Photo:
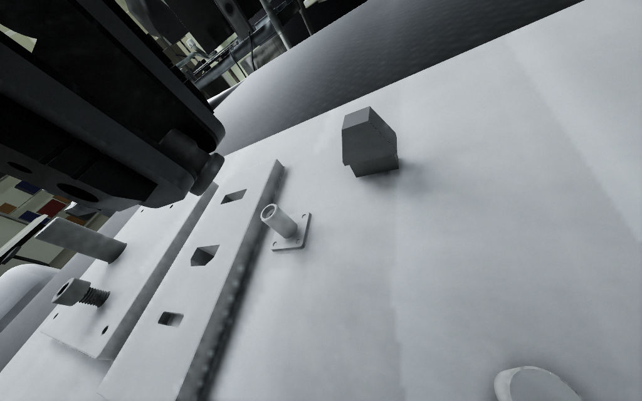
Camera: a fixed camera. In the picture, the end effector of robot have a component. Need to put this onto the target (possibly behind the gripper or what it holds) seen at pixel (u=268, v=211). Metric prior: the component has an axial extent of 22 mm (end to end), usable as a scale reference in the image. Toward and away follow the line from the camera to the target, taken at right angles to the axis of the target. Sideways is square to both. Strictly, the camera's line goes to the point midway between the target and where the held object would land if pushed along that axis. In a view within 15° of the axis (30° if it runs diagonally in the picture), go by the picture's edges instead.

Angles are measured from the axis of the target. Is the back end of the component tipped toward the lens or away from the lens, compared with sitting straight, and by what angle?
Away from the lens, 12°
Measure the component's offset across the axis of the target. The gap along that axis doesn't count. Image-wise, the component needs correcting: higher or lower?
Higher
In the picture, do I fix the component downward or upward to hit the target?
Fix it upward in the picture.
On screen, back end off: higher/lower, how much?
Lower, 11°
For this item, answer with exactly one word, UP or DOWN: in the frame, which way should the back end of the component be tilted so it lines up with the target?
UP
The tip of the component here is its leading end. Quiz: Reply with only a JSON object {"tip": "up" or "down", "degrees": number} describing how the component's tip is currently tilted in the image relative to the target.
{"tip": "up", "degrees": 11}
